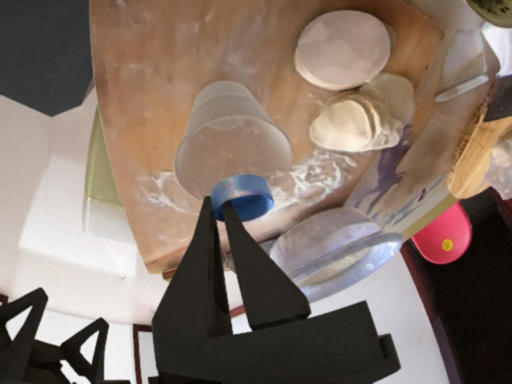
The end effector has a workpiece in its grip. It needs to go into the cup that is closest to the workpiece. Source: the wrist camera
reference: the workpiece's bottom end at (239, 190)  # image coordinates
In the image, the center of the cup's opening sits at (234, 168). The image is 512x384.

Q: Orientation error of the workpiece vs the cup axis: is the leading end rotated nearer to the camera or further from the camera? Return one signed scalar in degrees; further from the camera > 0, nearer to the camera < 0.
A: -10
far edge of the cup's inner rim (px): (241, 203)
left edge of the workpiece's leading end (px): (210, 196)
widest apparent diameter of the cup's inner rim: 119 px
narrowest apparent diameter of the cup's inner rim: 86 px
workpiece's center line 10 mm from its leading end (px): (242, 206)
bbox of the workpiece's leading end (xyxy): [209, 173, 269, 204]
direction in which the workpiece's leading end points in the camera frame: [-0.20, -0.86, 0.47]
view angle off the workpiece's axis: 61°
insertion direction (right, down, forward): [-0.19, -0.76, 0.62]
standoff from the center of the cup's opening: 18 mm
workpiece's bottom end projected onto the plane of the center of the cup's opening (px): (235, 167)
